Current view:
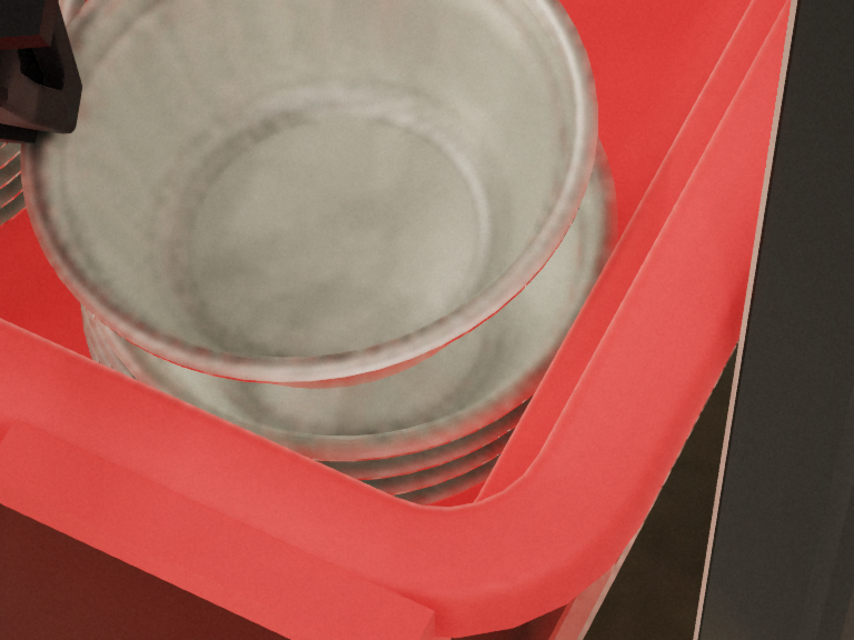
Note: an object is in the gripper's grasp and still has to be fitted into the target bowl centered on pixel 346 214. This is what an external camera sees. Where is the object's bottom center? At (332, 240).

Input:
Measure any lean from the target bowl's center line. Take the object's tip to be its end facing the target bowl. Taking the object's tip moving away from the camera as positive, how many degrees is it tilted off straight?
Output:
-2.0°

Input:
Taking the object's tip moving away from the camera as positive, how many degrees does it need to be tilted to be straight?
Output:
2.0°

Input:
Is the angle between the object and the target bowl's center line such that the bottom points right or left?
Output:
right

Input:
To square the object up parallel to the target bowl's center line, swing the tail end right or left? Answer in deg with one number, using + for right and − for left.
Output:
+4.7

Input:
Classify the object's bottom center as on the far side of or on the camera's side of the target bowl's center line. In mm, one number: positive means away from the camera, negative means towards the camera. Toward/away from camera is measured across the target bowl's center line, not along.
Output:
-11.5

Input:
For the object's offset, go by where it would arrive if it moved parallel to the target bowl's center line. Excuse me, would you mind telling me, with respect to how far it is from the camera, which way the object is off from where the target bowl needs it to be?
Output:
Too near the camera

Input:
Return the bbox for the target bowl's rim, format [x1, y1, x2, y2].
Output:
[97, 8, 594, 434]

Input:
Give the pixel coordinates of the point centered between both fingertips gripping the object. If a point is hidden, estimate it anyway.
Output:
(63, 115)

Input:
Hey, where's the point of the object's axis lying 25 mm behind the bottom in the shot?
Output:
(321, 190)

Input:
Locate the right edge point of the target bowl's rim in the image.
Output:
(595, 197)

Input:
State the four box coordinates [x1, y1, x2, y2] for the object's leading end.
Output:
[171, 105, 495, 383]

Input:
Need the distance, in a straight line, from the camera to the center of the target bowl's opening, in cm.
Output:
88.1 cm

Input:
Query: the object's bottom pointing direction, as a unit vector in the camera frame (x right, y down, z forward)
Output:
[0.09, 0.51, 0.86]

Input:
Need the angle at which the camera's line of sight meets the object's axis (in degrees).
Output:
32.7

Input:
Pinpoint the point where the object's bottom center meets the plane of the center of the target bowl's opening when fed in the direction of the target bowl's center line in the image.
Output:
(333, 251)

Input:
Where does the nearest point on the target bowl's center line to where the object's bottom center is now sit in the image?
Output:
(345, 202)
